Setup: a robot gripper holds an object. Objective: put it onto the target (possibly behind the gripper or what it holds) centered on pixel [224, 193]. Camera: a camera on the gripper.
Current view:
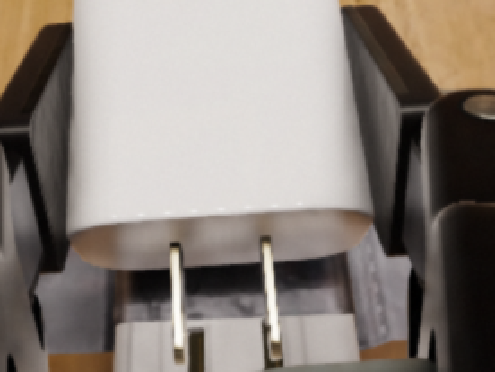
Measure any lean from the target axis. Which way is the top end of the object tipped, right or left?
It's tipped right.
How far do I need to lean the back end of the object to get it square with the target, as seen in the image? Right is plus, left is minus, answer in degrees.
-2.9°
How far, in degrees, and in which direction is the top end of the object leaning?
2.9° to the right
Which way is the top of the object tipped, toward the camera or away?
toward
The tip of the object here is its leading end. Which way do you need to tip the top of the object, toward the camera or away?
away
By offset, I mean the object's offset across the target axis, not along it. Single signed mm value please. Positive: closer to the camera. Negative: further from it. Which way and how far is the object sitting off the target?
-3.0
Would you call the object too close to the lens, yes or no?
No
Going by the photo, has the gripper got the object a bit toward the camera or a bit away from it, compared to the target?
A bit away from the camera, 3.0 mm.
